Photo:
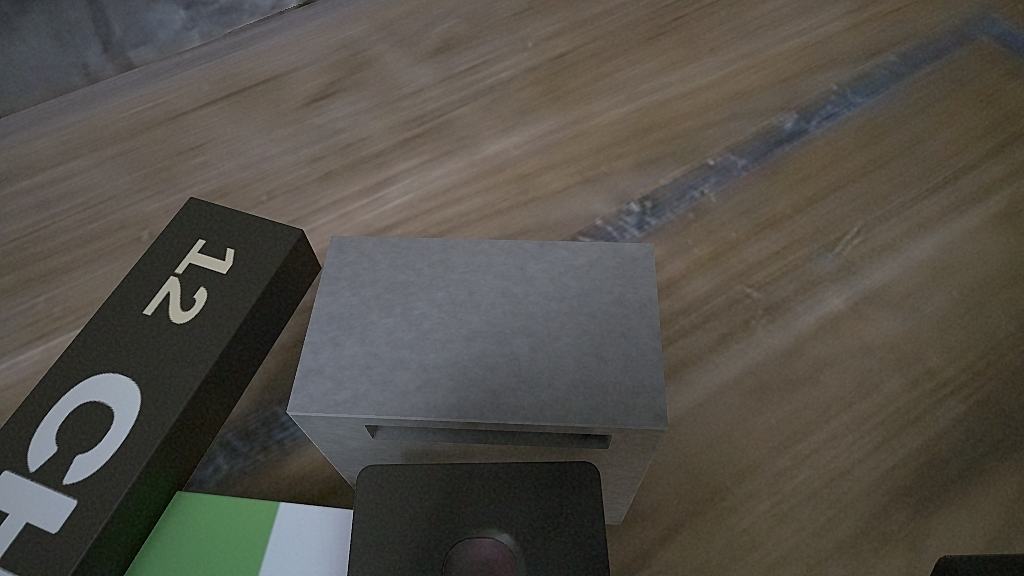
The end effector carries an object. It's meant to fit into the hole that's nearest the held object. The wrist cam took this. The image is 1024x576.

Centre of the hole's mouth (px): (488, 437)
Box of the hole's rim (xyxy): [363, 424, 612, 449]
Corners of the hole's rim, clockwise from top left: (363, 424), (612, 434), (608, 449), (373, 439)
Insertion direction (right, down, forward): [0.05, -0.84, 0.54]
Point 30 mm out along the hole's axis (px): (478, 561)
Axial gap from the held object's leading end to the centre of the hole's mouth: 6.9 mm
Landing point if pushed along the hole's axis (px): (481, 441)
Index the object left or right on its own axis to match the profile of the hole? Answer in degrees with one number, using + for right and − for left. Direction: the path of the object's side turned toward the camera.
-4
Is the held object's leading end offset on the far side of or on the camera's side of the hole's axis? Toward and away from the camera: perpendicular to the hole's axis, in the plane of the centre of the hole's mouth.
Far side
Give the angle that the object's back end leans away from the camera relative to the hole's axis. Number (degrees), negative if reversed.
1
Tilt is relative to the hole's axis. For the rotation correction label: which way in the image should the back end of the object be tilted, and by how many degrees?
Left, 5°
